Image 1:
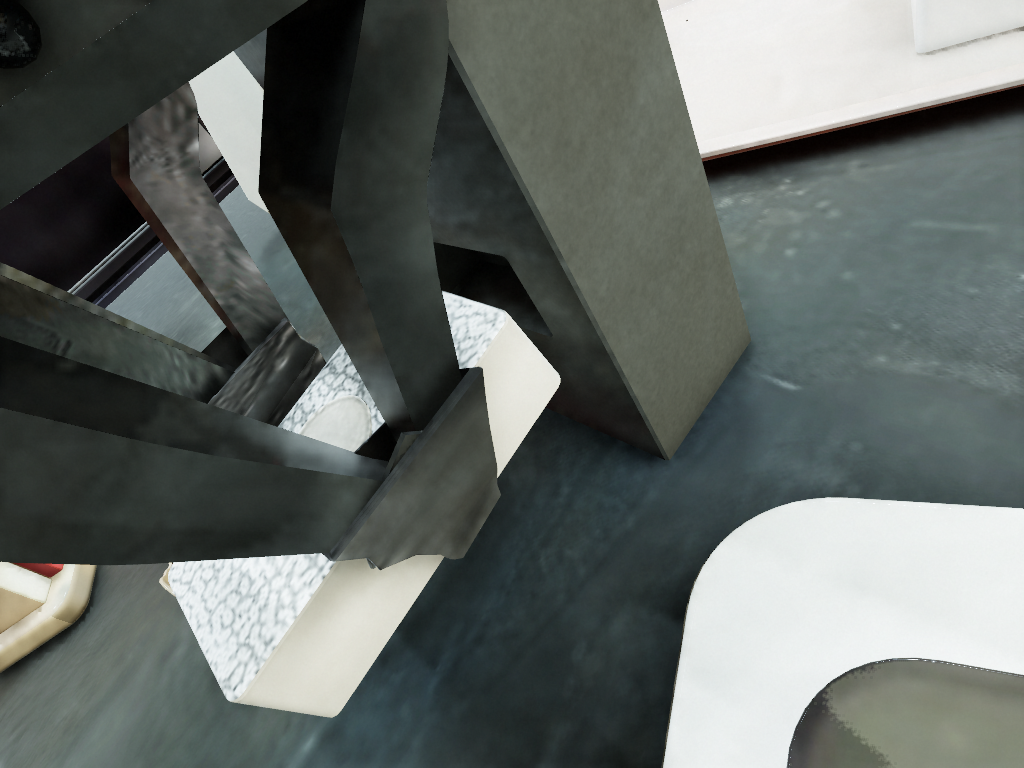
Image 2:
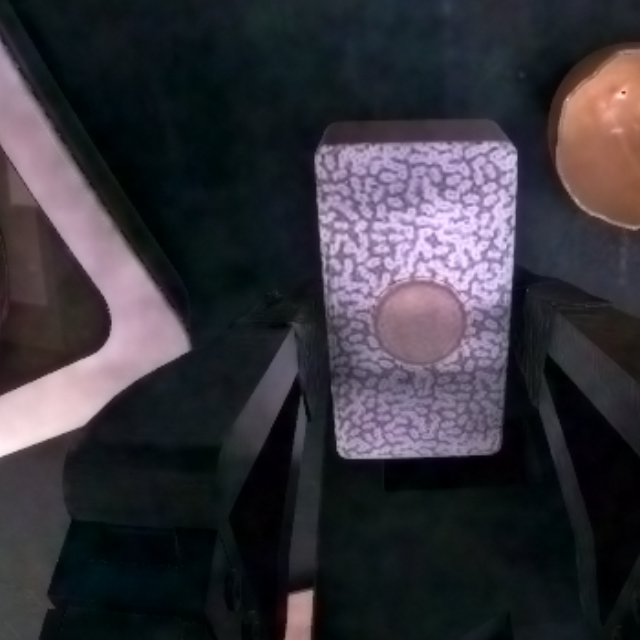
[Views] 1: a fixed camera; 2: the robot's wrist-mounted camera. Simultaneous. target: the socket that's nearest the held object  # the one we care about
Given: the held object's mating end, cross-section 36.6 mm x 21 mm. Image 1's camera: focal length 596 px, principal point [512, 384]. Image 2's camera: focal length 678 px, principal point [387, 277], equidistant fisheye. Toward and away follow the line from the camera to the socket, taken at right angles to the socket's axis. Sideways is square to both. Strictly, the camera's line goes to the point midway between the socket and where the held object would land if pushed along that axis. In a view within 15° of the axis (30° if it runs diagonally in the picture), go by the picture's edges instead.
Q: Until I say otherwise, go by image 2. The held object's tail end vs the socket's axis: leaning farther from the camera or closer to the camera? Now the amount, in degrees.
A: farther, 6 degrees
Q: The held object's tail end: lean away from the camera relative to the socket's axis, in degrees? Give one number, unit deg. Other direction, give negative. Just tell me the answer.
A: 6
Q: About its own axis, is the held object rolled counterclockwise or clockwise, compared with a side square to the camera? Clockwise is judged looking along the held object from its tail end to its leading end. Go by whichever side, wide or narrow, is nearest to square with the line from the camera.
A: counterclockwise
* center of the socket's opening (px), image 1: [470, 283]
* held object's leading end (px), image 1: [476, 323]
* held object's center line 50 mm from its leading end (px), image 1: [316, 543]
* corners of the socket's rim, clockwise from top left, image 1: [393, 234], [505, 256], [555, 338], [445, 303]
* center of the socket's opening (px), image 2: [459, 454]
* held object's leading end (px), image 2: [417, 430]
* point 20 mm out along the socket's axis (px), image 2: [463, 392]
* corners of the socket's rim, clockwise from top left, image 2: [381, 426], [527, 419], [543, 482], [382, 491]
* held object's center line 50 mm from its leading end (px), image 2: [417, 230]
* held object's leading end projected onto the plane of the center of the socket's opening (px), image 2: [417, 455]
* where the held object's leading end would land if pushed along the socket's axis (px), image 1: [502, 293]
